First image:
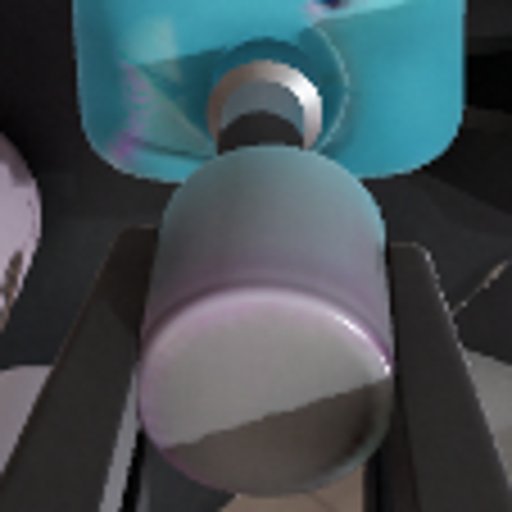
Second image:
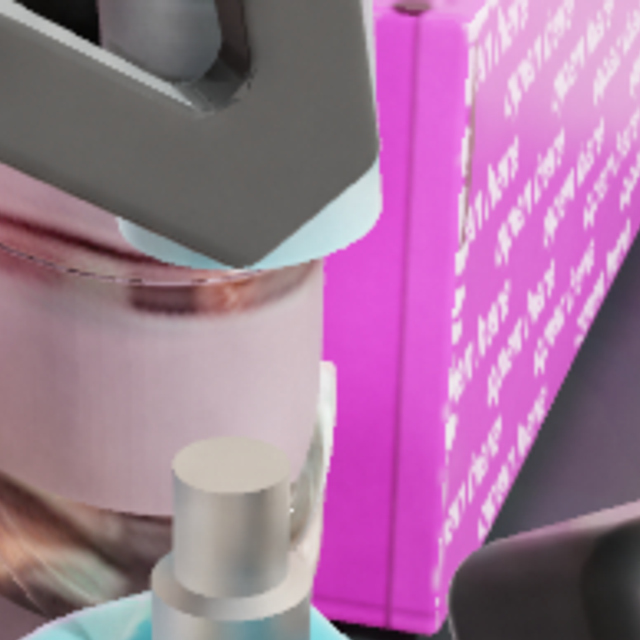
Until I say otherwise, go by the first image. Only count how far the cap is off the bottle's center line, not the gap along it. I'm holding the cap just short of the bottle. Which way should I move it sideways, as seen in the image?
Left.
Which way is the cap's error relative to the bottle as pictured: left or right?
Right
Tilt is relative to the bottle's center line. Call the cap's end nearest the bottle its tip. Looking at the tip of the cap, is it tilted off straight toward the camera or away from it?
Toward
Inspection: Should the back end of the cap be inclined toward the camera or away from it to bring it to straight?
The back end should be inclined 4° toward the camera.
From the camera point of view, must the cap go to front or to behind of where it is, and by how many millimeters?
To behind, 0.8 mm
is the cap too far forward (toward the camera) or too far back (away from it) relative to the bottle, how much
too far forward, 0.8 mm
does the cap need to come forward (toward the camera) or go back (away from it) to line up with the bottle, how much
back, 0.8 mm
